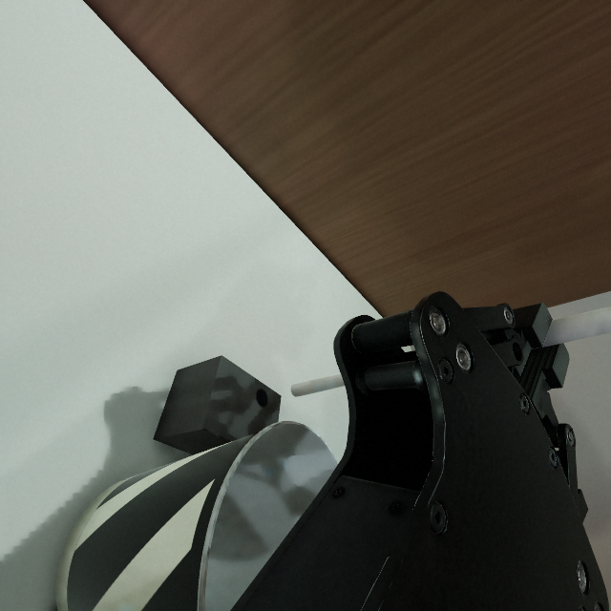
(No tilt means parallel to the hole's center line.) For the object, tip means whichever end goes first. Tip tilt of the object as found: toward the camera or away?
As found, the tip is tilted 15° away from the camera.
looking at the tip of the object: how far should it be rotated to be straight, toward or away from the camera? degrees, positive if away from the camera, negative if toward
-15°
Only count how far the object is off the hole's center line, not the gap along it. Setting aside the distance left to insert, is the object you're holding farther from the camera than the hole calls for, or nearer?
Farther
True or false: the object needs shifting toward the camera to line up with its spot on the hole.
True
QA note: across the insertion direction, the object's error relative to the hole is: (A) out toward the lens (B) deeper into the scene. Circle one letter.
B
